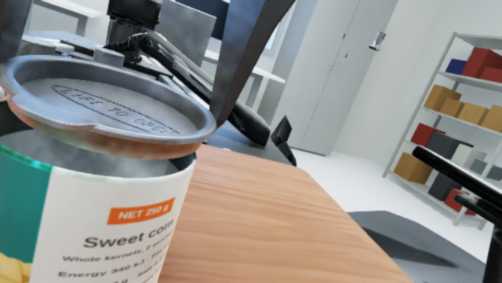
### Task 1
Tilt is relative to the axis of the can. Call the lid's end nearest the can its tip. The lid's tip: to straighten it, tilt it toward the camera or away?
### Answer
Toward, by 3°.

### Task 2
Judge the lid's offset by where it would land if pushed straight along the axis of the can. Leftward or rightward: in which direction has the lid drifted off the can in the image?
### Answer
Rightward

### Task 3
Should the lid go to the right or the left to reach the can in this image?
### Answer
The left

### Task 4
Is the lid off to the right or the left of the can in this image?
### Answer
The right

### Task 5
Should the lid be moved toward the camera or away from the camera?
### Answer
toward the camera

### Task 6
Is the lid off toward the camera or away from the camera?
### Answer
away from the camera

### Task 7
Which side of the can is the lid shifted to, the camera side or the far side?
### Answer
The far side, 3.3 mm.
